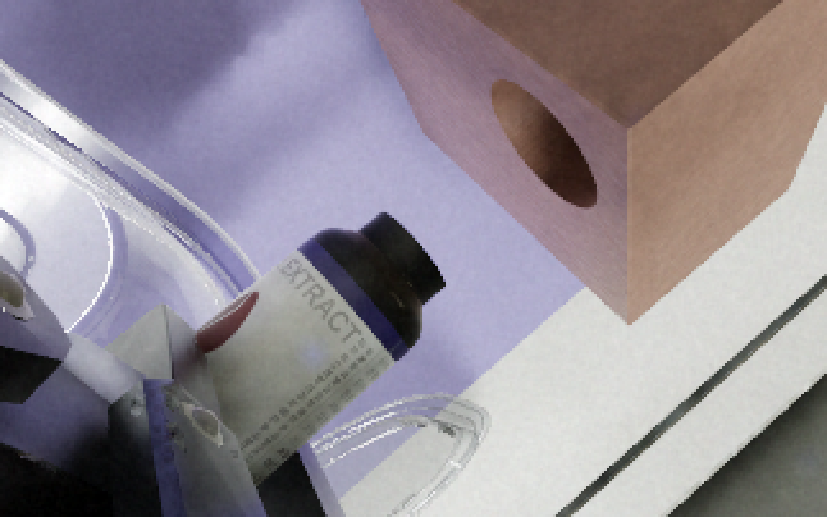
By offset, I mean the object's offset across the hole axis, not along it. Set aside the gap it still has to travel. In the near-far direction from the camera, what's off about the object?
It's too near the camera.
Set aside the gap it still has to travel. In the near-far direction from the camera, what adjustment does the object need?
Move it farther from the camera.
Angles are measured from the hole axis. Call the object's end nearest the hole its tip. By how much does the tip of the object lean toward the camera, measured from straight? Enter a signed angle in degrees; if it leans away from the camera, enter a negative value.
-7.2°
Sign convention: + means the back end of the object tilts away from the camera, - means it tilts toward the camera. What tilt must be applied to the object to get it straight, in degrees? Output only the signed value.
+7.2
